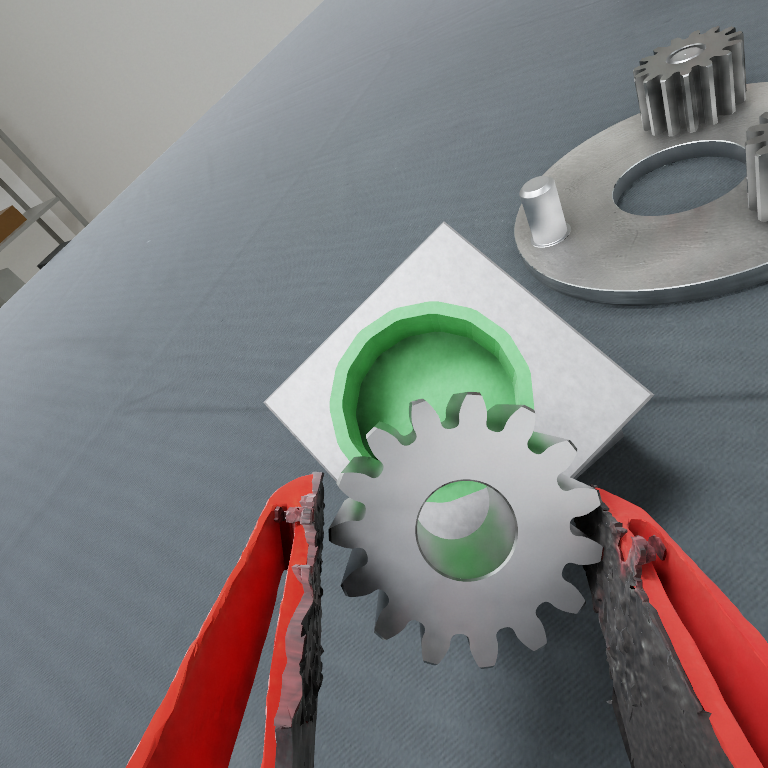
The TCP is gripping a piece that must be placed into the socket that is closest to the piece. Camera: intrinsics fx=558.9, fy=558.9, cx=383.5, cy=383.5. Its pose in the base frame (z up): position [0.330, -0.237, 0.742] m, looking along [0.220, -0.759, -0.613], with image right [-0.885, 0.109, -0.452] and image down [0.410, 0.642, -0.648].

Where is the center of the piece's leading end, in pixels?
(451, 500)
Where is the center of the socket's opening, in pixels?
(428, 398)
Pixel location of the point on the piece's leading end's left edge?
(344, 503)
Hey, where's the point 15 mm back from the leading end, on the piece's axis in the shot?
(459, 516)
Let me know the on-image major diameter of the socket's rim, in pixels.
177 px
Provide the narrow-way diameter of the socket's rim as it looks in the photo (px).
172 px
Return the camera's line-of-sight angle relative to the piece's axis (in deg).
11°
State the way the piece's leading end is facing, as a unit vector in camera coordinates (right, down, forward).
[0.03, 0.03, 1.00]
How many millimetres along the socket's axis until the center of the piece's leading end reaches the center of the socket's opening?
Hard to tell when looking along the axis: probably 18 to 33 mm. A side view would help.
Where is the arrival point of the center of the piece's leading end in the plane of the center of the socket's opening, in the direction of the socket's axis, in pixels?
(457, 501)
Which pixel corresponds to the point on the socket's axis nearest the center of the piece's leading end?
(417, 379)
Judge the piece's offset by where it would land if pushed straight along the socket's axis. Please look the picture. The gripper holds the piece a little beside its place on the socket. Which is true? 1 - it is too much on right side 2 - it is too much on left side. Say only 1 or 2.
1
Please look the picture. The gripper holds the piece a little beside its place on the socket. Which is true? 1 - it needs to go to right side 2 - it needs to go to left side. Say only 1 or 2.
2
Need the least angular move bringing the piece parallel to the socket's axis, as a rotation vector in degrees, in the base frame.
[13, 5, -1]
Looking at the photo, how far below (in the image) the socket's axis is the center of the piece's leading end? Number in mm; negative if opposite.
25.0
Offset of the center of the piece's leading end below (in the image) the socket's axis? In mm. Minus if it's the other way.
25.0
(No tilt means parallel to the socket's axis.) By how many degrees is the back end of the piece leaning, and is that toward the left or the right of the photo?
9°, toward the right.
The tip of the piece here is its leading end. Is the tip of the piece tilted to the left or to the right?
The tip is tilted to the left.
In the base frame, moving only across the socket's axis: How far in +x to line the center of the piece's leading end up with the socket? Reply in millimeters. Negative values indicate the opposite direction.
-3.0
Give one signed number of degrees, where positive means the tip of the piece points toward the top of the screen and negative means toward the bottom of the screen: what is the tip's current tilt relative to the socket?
10
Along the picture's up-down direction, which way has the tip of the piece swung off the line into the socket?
Upward
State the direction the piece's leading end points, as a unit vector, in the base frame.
[0.21, -0.73, -0.65]
